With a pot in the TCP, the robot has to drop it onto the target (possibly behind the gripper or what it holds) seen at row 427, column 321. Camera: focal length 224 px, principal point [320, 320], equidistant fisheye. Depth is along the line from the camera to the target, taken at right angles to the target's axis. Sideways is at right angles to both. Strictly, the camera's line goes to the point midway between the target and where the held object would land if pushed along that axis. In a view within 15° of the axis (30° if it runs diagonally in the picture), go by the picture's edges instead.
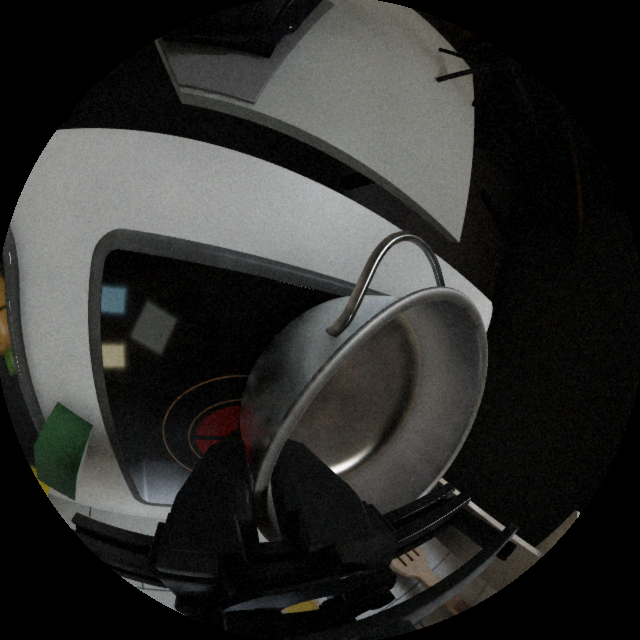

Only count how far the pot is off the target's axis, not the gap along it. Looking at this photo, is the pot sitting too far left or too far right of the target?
It's sitting too far right.
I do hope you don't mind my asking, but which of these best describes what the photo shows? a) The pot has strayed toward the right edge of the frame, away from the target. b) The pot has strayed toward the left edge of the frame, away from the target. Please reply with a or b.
a
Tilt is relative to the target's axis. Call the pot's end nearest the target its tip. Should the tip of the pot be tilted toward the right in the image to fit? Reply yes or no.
yes
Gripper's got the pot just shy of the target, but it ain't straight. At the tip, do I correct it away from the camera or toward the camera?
Toward
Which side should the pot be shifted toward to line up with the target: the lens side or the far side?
the far side
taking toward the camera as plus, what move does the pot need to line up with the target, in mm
-34.2 mm
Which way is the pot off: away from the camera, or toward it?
toward
